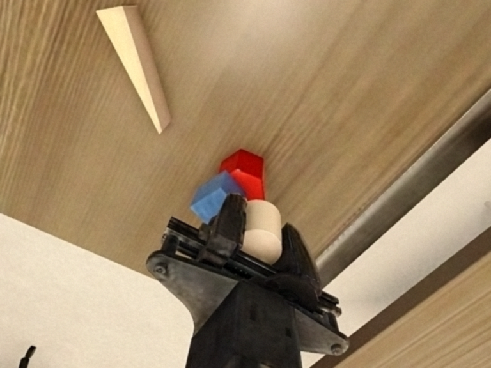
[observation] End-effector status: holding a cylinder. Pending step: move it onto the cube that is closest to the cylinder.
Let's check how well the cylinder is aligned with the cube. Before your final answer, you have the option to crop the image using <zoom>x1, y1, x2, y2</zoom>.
<zoom>150, 50, 400, 300</zoom>
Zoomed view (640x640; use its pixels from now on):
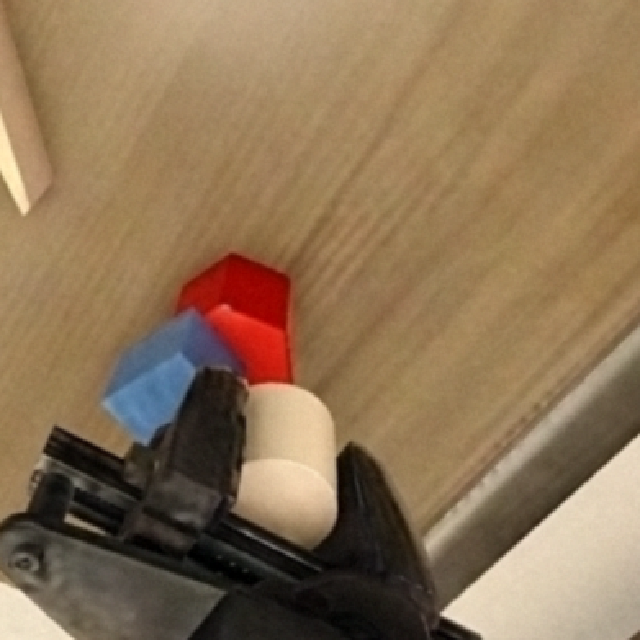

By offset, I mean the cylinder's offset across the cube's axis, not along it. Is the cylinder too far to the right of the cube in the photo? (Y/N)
Y

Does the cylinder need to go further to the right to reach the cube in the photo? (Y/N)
N

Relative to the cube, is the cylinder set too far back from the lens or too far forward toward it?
Too far forward toward the lens, 19.5 mm.

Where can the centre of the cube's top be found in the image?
(170, 411)

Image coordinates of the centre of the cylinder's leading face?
(273, 431)

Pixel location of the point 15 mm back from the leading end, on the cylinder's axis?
(270, 470)

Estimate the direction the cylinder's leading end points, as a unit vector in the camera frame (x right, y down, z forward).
[0.07, -0.51, 0.86]

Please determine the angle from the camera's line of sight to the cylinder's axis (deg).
37

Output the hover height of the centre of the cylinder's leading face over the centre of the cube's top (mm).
28.5

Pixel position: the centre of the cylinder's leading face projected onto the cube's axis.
(154, 474)

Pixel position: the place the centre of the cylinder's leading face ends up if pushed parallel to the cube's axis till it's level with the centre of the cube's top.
(277, 371)
